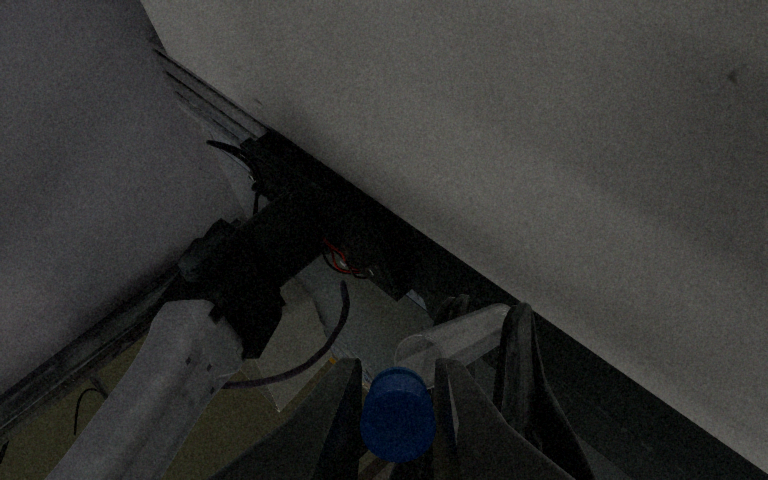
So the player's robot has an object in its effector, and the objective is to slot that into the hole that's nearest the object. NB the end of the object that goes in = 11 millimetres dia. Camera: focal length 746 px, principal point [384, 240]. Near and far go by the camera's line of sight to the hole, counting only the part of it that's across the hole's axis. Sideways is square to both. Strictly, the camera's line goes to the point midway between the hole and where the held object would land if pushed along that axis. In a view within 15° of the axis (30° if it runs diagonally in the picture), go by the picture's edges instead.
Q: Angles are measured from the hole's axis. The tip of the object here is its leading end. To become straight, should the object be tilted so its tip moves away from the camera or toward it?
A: It should be tilted so its tip moves toward the camera.
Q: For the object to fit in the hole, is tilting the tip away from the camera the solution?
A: No
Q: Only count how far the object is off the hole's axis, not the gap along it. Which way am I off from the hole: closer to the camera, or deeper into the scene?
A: Closer to the camera.
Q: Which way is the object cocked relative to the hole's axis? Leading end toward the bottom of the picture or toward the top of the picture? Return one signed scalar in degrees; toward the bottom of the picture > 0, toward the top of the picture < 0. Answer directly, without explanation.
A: -18
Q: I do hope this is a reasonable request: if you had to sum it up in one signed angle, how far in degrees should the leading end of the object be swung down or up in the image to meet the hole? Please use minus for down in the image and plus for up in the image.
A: -18°
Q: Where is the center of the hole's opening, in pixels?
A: [420, 361]
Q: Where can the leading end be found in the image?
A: [398, 391]
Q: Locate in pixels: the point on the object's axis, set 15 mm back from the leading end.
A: [398, 423]
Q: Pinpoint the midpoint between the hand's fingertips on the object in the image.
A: [400, 350]
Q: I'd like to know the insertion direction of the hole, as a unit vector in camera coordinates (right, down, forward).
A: [0.38, -0.02, 0.92]
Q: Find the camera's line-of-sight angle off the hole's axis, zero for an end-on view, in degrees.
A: 22°
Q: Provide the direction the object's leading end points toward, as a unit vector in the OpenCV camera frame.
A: [0.02, -0.16, 0.99]
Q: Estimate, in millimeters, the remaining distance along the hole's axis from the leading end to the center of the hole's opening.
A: 19.0 mm
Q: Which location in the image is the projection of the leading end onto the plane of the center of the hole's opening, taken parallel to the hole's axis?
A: [430, 373]
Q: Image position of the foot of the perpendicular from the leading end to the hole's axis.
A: [386, 378]
